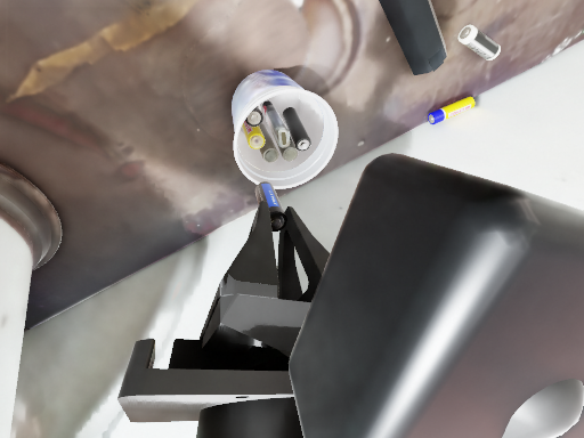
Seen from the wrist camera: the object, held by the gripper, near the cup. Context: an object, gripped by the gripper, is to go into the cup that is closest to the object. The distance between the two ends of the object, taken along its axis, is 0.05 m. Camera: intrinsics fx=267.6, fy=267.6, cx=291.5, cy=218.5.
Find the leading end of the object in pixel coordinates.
(264, 190)
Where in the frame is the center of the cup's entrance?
(288, 145)
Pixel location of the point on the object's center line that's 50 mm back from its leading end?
(276, 223)
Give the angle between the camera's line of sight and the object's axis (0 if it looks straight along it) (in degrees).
24°
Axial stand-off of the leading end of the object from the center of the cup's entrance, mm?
20.7 mm
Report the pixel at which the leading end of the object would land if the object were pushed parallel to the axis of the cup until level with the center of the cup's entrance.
(258, 174)
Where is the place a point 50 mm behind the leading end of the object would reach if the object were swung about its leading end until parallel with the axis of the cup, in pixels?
(281, 239)
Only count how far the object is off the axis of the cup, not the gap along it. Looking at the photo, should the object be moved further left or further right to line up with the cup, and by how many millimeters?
Further right, 29.7 mm
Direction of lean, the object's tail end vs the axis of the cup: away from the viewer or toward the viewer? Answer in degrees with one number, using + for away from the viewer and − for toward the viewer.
-16
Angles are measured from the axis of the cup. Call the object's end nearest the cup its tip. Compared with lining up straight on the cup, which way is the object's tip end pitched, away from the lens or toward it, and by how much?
Away from the lens, 16°
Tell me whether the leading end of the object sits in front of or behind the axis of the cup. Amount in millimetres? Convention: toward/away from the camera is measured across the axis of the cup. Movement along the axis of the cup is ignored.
behind, 13.0 mm
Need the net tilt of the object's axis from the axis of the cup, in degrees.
16°
